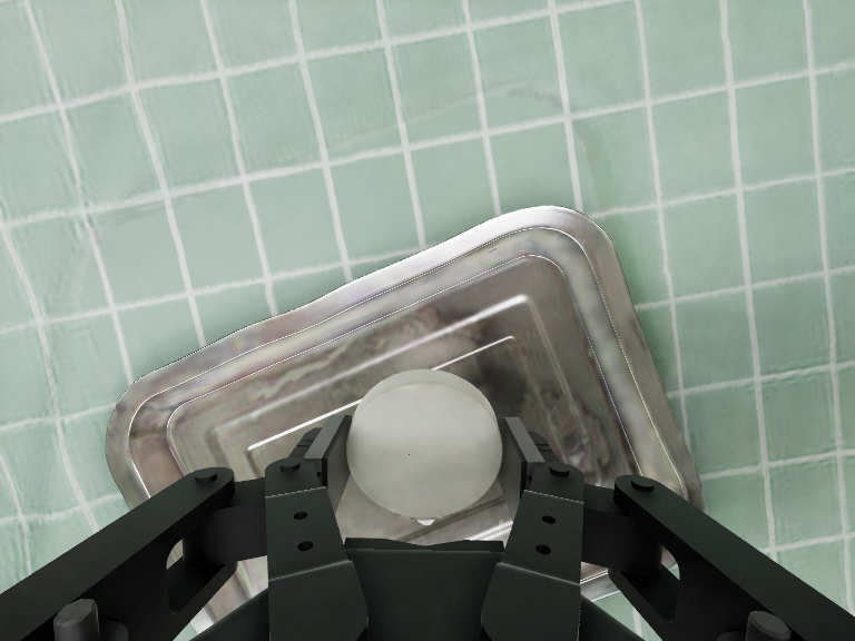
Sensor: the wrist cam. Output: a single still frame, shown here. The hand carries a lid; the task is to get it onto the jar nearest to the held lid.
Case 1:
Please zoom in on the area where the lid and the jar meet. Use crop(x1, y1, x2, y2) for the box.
crop(230, 270, 570, 610)
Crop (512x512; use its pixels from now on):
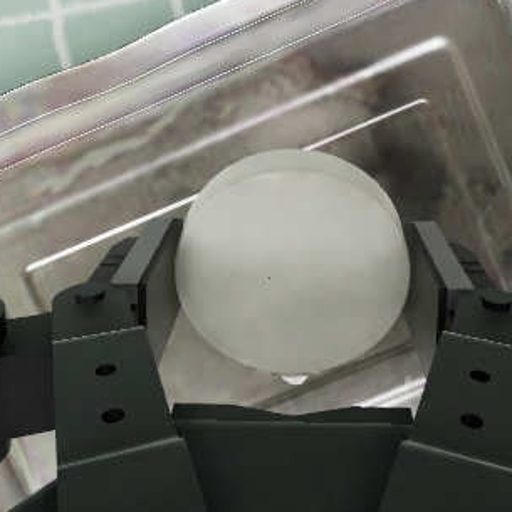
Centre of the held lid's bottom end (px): [292, 249]
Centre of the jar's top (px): [290, 296]
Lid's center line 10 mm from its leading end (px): [292, 274]
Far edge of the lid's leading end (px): [294, 341]
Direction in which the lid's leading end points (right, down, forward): [0.00, -0.30, 0.95]
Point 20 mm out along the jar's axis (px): [291, 335]
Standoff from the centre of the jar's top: 13.4 mm
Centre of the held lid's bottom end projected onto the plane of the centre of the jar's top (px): [292, 229]

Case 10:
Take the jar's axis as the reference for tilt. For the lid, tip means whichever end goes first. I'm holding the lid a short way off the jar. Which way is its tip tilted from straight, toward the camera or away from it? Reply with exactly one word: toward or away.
toward

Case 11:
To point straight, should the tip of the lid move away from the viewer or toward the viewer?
away

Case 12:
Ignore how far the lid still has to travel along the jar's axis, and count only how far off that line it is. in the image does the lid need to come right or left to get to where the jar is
left

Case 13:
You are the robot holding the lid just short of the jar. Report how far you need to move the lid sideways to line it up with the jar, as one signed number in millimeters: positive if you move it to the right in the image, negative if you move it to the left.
-0.7 mm

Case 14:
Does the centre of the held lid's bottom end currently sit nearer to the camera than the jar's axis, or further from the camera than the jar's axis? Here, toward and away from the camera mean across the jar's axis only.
Nearer

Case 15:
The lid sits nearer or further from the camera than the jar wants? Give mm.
Nearer, 18.2 mm.
